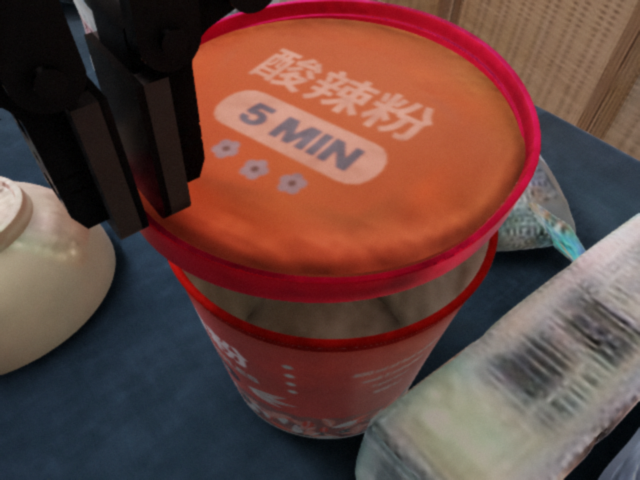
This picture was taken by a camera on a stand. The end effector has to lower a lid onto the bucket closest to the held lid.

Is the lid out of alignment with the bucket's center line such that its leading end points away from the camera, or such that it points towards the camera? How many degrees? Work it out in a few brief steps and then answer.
If it were straight, the lid would be seen about 52° from end-on
It's seen about 50° from end-on
Its rear end leans 52 - 50 = 2° towards the camera, so its leading end points away from the camera
So: away, 2°
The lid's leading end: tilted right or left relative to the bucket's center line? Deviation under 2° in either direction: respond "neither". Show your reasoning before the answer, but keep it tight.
Leading end at (322, 140)
10 mm back along its center line: (323, 113)
If it were straight, that would be at (322, 113)
The difference has a component of 0.6 px right
At about 3.41 px/mm, that's 0.6 / 3.41 = 0.2 mm
Its rear end leans asin(0.2 / 10) = 1° that way, so its leading end points left
So: neither
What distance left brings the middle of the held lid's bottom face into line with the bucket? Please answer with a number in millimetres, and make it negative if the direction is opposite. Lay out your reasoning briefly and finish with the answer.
Leading end at (322, 140), bucket at (329, 200)
Gap along the axis ≈ 22.2 mm
Pushed straight on, it lands at (321, 192)
Its miss has a component of 8.9 px left
Scale that way ≈ 2.95 px/mm
Offset = 8.9 / 2.95 = 3.0 mm
So: -3.0
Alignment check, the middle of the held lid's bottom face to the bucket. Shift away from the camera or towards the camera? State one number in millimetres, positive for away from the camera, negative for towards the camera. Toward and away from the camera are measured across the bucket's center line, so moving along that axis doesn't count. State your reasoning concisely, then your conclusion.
Leading end at (322, 140), bucket at (329, 200)
Gap along the axis ≈ 22.2 mm
Pushed straight on, it lands at (321, 192)
Its miss has a component of 8.0 px away from the camera
Scale that way ≈ 2.07 px/mm
Offset = 8.0 / 2.07 = 3.9 mm
So: -3.9
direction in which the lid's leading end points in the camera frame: [-0.03, 0.63, 0.77]
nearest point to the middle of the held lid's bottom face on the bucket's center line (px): (331, 148)
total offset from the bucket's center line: 4.9 mm
